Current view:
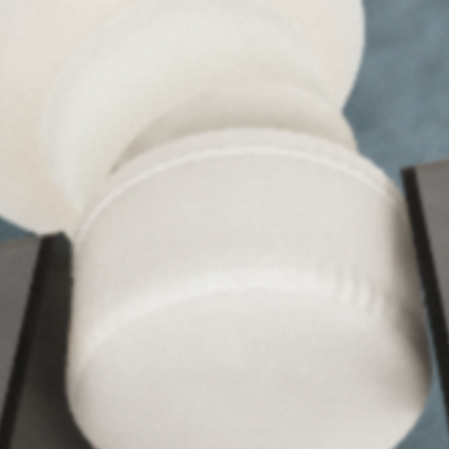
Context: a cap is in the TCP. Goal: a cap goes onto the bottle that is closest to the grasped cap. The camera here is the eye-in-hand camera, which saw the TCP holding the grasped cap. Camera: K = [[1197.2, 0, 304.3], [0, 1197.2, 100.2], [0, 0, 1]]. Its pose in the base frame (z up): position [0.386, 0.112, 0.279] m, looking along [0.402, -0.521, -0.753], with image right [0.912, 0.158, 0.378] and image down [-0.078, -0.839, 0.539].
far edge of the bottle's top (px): (277, 282)
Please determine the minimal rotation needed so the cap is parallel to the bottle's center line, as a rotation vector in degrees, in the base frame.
[-9, 17, 0]
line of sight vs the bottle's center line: 43 degrees
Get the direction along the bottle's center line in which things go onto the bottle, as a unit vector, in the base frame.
[0.00, 0.00, -1.00]
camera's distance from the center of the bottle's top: 15.0 cm
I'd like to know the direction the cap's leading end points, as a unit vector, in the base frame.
[0.29, 0.15, -0.94]
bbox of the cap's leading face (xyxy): [74, 126, 415, 356]
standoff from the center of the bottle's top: 9.9 mm
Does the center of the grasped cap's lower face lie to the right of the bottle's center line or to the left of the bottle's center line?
left
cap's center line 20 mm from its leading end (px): (251, 395)
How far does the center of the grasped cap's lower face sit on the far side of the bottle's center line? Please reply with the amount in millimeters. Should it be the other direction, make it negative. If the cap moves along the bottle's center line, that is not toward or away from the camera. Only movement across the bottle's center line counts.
-0.8
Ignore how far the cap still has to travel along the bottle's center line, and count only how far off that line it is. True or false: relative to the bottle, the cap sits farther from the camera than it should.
False
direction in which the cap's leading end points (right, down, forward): [-0.07, -0.66, 0.75]
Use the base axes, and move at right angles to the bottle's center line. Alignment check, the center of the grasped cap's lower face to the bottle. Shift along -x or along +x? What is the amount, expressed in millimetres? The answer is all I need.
+x, 1.7 mm
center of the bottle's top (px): (232, 199)
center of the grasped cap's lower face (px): (246, 252)
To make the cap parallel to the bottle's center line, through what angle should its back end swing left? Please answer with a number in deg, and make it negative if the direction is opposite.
-19
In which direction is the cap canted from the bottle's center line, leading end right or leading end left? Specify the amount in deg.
right, 19 degrees
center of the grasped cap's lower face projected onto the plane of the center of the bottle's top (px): (218, 201)
